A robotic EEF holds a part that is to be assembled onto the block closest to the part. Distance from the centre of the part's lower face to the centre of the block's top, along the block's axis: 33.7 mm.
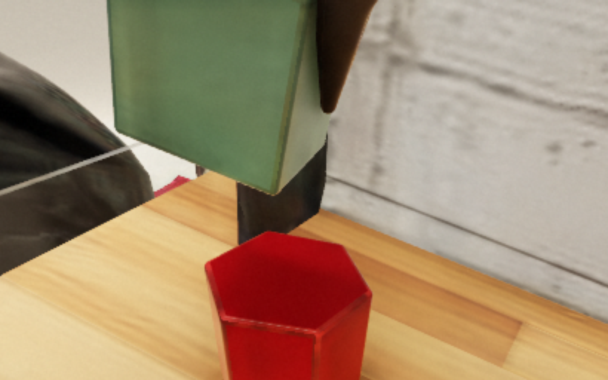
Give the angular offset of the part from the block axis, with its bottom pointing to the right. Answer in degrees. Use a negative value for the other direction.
-10
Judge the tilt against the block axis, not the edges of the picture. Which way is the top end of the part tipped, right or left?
It's tipped right.
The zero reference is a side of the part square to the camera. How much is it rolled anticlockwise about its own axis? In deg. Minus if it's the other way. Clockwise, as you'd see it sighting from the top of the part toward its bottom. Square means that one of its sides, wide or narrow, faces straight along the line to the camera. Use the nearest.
-22
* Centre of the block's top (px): [288, 276]
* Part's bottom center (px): [231, 141]
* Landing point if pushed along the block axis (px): [244, 280]
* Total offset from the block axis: 11 mm
